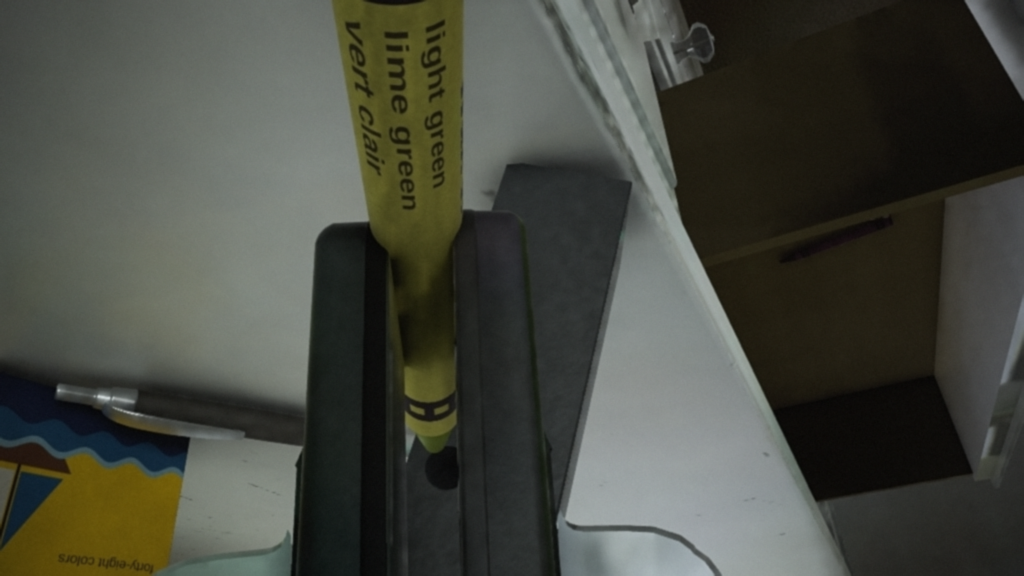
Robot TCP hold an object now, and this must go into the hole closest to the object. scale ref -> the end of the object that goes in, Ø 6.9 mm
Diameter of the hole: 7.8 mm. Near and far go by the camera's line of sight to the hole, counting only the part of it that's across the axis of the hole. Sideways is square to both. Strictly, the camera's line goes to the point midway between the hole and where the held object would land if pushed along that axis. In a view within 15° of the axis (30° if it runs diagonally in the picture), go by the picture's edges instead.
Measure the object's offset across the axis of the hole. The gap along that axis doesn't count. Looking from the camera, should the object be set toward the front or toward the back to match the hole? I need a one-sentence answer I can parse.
It should be set toward the back.

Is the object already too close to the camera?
Yes

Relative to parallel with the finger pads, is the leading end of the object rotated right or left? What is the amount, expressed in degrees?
0 degrees

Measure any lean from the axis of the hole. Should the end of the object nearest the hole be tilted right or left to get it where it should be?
right
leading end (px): (434, 444)
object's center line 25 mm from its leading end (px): (428, 371)
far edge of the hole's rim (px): (439, 447)
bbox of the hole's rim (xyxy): [425, 446, 469, 489]
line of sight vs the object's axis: 20 degrees
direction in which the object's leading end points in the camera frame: [-0.06, 0.53, 0.85]
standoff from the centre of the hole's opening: 22 mm
